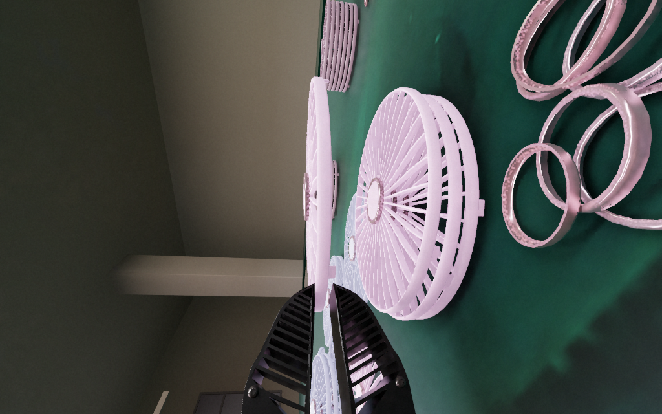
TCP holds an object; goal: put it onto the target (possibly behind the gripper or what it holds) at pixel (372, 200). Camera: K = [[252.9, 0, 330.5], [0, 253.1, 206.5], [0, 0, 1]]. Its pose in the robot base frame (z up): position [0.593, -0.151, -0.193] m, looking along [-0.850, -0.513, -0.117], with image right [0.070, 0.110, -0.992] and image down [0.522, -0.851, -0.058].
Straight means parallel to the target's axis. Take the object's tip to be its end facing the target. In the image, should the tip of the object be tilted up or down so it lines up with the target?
down
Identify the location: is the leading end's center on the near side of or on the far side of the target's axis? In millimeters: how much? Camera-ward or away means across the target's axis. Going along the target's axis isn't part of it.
Hard to tell from this view: somewhere between 6 mm to the near side and 5 mm to the far side. I'd look again from closer, or from another side.
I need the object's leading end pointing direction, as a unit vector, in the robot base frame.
[-0.04, 0.04, -1.00]
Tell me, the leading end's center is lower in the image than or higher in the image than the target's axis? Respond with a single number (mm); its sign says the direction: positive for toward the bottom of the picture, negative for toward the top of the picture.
0
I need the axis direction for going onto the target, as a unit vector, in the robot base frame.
[0.00, 0.00, -1.00]
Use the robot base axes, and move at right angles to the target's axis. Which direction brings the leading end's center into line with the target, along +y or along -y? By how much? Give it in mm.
0 mm
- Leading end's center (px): [322, 196]
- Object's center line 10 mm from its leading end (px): [307, 196]
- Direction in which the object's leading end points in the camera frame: [0.99, 0.00, 0.13]
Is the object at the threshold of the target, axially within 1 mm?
No
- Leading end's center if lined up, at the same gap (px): [322, 197]
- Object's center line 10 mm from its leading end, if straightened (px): [307, 195]
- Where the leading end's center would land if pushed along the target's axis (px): [372, 199]
